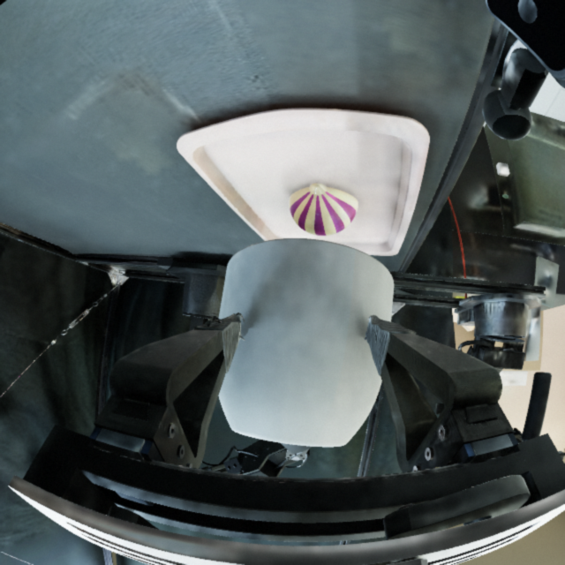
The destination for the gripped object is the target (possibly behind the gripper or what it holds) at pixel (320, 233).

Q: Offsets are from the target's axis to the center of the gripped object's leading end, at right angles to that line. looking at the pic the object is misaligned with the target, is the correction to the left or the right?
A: to the right

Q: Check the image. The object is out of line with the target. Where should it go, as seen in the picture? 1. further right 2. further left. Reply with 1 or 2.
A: 1

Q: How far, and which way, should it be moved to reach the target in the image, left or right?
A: 3.9 mm right

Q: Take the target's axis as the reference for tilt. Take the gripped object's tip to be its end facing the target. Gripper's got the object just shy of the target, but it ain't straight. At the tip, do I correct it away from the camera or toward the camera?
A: Toward

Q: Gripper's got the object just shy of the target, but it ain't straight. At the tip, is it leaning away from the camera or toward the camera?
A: Away

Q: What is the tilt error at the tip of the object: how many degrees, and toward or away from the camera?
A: 15.2° away from the camera
